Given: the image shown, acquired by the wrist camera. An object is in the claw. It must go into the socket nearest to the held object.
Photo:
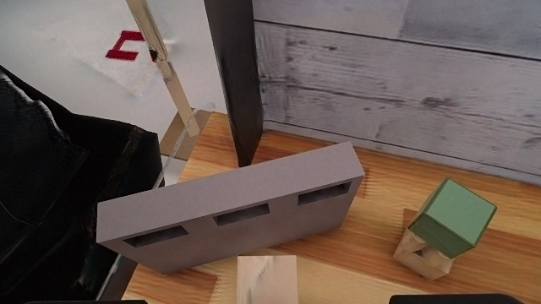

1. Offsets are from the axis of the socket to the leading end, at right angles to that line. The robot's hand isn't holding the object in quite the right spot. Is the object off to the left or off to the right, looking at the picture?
It's off to the right.

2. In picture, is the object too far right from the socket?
Yes

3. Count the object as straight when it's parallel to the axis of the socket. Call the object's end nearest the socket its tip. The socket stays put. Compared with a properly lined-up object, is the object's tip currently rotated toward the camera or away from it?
The tip is rotated 5° toward the camera.

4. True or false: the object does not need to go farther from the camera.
False

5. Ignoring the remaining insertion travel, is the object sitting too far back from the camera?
No.

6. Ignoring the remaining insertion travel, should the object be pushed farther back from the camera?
Yes.

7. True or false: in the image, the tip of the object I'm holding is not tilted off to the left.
True

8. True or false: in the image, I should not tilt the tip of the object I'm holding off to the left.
False
